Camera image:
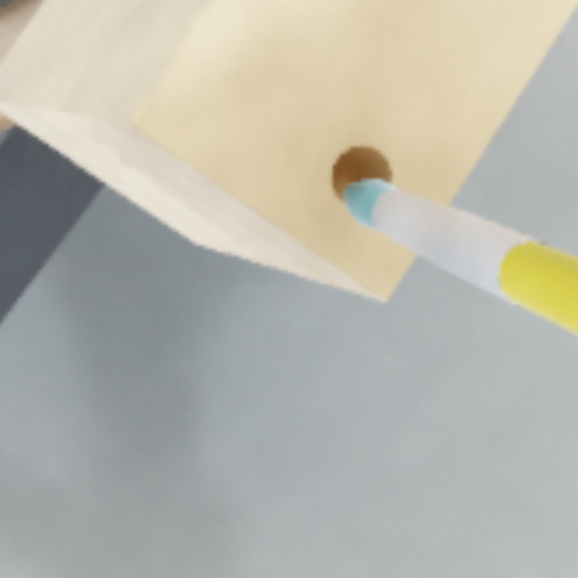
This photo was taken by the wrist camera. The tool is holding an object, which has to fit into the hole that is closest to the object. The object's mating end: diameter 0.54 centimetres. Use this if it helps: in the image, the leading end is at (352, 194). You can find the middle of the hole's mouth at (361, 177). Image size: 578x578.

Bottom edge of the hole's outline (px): (355, 209)
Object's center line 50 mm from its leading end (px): (559, 286)
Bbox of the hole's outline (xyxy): [331, 145, 391, 209]
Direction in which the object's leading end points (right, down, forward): [-0.46, -0.19, 0.87]
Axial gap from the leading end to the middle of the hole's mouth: 3.1 mm
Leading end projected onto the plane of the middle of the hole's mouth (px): (341, 191)

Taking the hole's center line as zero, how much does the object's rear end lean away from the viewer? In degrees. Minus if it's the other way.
-2

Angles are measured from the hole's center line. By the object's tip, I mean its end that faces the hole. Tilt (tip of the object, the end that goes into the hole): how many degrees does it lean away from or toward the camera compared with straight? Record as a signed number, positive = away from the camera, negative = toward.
2°

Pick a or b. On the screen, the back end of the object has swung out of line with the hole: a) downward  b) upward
a

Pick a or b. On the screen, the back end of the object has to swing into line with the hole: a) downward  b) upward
b

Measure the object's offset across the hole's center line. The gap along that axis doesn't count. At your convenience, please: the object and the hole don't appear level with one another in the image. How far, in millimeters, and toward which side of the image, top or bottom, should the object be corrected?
Toward the top, 1.7 mm

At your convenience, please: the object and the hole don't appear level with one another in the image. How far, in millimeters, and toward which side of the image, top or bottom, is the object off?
Toward the bottom, 1.7 mm

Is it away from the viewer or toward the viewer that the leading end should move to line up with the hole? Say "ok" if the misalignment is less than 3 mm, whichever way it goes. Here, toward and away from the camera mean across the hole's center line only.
ok

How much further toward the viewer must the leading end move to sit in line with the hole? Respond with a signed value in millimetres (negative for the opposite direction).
-1.8
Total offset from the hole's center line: 2.5 mm
